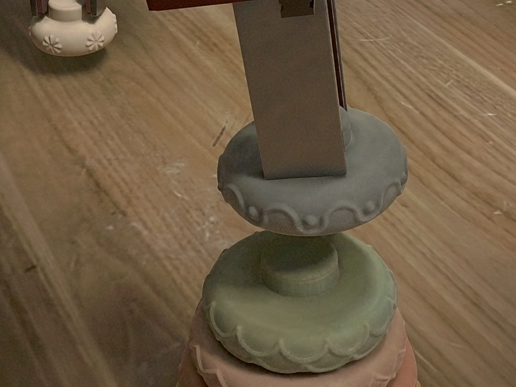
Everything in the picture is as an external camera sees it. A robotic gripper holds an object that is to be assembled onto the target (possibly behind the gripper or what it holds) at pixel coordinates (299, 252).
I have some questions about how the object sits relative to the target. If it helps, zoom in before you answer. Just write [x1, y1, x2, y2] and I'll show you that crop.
[180, 100, 430, 350]
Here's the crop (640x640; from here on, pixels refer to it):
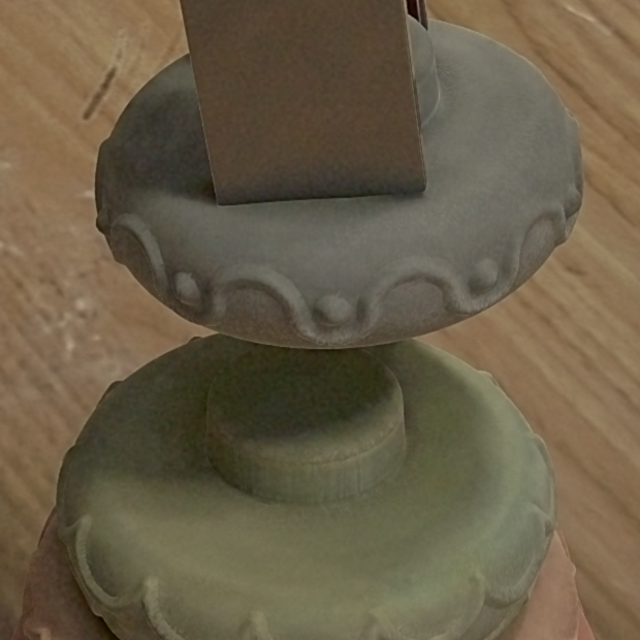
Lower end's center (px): (342, 227)
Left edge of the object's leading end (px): (129, 240)
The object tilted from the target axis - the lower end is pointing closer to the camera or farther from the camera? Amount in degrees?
0.3° closer
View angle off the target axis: 51.8°
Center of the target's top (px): (305, 391)
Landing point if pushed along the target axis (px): (342, 367)
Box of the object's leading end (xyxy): [129, 113, 559, 358]
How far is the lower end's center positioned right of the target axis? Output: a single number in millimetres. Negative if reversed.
5
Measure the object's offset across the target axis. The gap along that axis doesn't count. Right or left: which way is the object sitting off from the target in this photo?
right
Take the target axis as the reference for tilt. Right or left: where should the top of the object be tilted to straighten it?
right
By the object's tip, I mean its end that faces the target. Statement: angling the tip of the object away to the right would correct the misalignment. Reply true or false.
false
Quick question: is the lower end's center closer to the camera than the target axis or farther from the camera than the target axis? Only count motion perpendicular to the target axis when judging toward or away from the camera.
Farther
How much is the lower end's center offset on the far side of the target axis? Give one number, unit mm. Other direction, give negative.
5
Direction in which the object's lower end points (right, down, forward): [0.10, 0.82, 0.56]
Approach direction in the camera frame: [0.03, 0.82, 0.57]
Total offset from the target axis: 7 mm
